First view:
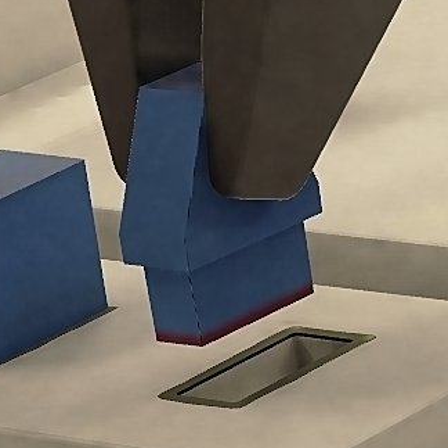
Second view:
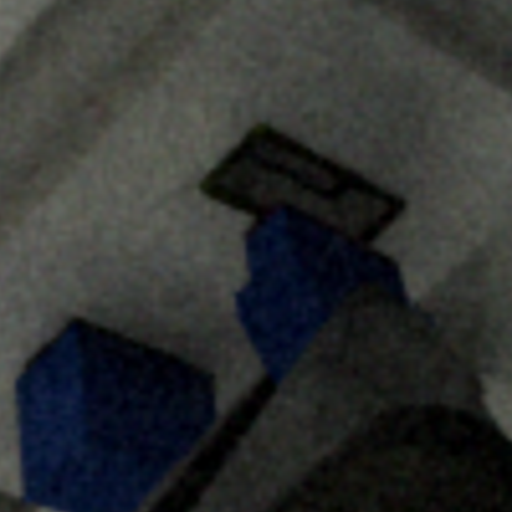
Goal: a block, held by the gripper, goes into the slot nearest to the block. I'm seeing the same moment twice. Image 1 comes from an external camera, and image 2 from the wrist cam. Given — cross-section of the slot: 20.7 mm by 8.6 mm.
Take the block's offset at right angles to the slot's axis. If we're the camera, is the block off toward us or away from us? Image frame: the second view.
away from us

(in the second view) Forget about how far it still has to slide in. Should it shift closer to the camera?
Yes

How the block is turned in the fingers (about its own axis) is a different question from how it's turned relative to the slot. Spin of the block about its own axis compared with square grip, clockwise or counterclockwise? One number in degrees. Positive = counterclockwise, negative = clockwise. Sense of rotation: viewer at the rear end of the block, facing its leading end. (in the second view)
0

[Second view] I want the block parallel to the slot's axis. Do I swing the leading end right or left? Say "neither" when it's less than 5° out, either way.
neither
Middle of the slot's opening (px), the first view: (265, 366)
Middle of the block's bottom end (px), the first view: (235, 317)
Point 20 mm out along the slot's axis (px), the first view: (241, 186)
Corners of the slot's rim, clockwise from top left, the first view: (172, 394), (294, 331), (356, 339), (235, 403)
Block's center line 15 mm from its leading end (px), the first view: (215, 181)
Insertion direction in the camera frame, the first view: [0.12, 0.96, 0.26]
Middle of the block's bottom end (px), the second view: (321, 247)
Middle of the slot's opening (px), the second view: (305, 196)
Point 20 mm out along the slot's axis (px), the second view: (339, 324)
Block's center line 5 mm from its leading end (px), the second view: (329, 279)
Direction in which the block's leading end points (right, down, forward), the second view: [-0.18, -0.68, 0.71]
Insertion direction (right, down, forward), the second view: [-0.19, -0.67, 0.71]
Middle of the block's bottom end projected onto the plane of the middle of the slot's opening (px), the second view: (311, 210)
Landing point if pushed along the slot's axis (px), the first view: (242, 372)
